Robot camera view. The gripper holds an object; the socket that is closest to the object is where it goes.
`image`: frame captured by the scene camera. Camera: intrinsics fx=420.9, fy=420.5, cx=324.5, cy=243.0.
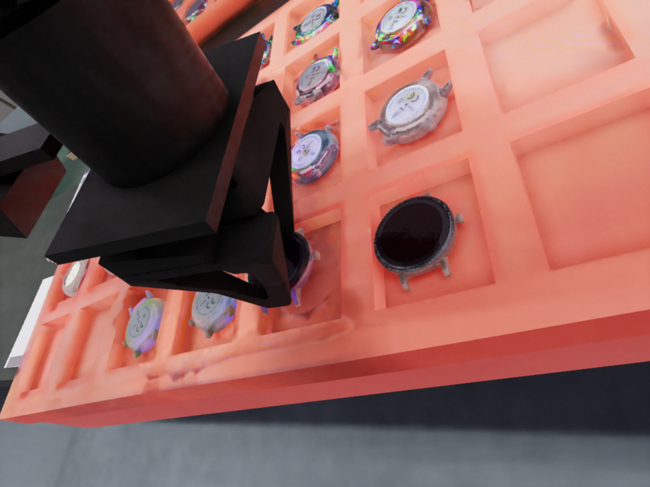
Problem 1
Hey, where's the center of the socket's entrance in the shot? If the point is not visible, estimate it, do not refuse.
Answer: [300, 270]
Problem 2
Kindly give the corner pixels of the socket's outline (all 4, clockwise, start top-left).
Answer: [268, 234], [341, 205], [341, 318], [257, 338]
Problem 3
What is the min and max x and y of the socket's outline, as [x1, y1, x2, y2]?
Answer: [257, 205, 341, 338]
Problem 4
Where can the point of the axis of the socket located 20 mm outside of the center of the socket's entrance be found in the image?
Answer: [276, 256]
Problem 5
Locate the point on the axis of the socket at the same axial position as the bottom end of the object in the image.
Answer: [296, 268]
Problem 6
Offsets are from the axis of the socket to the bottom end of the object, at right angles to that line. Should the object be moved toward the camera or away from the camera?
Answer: toward the camera
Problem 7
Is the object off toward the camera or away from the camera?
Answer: away from the camera
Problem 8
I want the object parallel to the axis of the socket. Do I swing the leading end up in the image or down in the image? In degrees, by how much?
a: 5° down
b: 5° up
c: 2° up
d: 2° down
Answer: b
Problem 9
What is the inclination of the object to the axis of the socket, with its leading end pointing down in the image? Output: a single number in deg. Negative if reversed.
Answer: 5
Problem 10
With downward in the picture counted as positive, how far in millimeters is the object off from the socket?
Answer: +4.4 mm
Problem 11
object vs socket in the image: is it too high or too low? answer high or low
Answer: low
